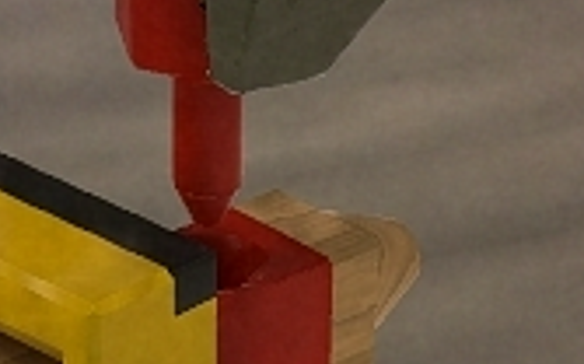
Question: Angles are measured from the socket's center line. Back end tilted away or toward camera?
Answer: toward
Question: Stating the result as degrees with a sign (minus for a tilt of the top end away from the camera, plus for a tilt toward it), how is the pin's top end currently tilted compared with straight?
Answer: +8°
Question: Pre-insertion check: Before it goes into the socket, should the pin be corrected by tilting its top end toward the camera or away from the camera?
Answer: Its top end should be tilted 8° away from the camera.
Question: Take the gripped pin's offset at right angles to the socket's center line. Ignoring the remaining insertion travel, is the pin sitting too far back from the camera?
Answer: No.
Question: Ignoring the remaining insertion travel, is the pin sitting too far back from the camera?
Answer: No.
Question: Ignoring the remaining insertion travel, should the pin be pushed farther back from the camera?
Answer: Yes.
